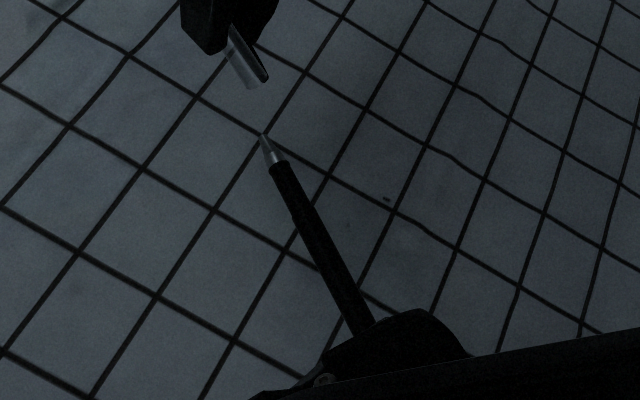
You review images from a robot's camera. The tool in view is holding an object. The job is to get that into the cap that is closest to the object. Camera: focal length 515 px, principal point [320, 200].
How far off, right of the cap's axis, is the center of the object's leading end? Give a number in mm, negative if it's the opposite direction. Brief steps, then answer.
Leading end at [262, 136], cap at [256, 81]
Gap along the axis ≈ 20.5 mm
Pushed straight in, it lands at [235, 94]
Its miss has a component of 25.2 px left
Scale that way ≈ 2.54 px/mm
Offset = 25.2 / 2.54 = 9.9 mm
Answer: -9.9
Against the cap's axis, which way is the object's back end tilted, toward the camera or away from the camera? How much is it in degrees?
toward, 13°
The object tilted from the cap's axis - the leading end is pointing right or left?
right
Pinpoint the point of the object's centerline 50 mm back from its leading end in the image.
[319, 244]
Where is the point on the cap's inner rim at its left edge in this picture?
[247, 88]
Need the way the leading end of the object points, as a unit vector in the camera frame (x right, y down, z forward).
[-0.44, -0.80, 0.40]
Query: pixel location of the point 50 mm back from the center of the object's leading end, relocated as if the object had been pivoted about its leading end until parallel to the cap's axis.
[333, 244]
